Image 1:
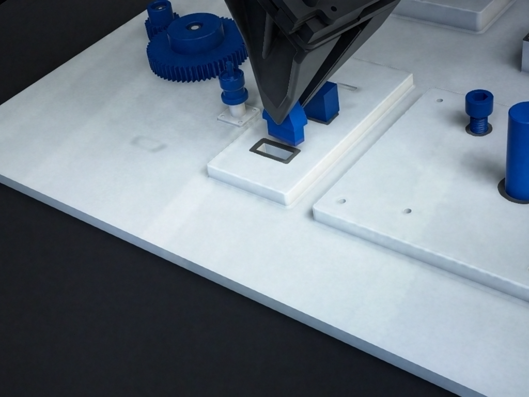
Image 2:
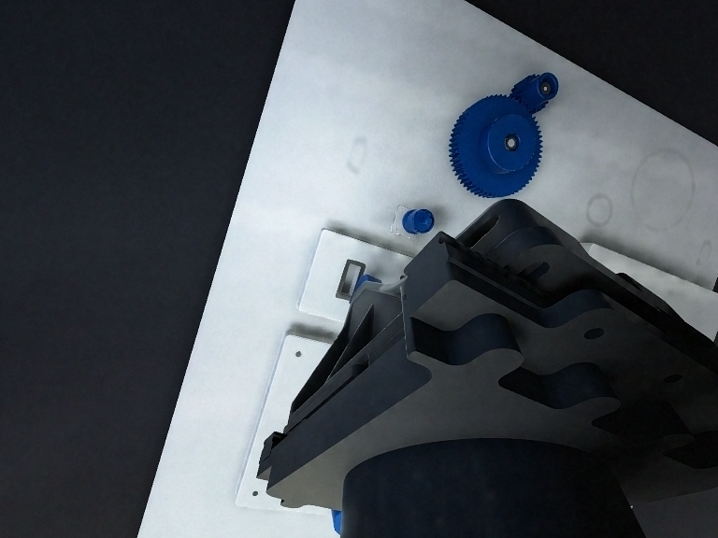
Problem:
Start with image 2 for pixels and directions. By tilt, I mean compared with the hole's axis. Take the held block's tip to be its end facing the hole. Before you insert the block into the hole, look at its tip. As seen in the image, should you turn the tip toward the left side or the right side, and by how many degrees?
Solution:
The right side, 4.2 degrees
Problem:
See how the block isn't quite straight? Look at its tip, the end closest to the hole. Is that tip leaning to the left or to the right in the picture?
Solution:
Left
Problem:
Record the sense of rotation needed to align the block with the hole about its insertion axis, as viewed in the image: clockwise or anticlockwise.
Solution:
anticlockwise
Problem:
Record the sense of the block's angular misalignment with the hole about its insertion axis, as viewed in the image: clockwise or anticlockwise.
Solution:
clockwise
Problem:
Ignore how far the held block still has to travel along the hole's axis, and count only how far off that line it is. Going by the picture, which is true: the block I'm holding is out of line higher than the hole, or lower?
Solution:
lower
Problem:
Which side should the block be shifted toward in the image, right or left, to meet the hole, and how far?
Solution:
Left, 4.4 mm
